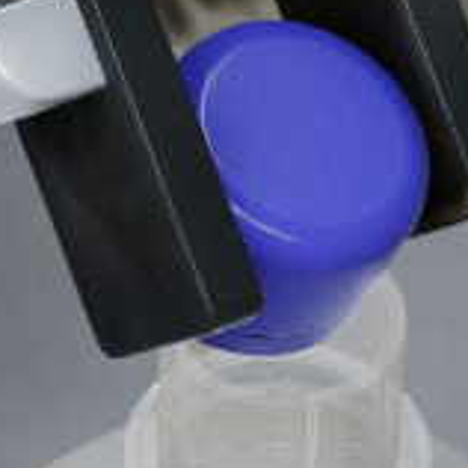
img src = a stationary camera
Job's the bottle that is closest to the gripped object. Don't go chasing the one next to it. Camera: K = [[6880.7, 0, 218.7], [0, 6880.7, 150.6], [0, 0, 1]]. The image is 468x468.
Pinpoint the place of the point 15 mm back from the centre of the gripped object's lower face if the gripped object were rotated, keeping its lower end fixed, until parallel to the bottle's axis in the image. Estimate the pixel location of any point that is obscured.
(238, 124)

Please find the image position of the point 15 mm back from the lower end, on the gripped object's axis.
(287, 155)

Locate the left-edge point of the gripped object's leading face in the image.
(96, 197)

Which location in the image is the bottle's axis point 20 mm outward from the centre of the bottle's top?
(288, 179)

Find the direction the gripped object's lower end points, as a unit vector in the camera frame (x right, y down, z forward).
[-0.35, 0.50, 0.80]

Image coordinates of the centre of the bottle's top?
(283, 316)

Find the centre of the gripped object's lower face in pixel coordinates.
(234, 228)

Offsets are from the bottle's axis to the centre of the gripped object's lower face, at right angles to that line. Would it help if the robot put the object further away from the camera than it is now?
No

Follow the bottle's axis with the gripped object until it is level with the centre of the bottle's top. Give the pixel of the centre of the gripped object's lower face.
(233, 281)

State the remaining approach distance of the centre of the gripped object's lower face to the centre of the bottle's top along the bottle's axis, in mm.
8 mm

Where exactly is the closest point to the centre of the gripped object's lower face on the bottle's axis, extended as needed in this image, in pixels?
(285, 263)

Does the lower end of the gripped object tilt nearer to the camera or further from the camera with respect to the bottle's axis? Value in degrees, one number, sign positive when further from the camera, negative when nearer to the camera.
12

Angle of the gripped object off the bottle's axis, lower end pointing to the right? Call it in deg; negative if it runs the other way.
-20

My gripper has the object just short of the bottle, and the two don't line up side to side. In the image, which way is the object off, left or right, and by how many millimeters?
Left, 5 mm

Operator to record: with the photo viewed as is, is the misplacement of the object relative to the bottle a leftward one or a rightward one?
Leftward

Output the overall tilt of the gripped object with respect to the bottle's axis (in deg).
23°
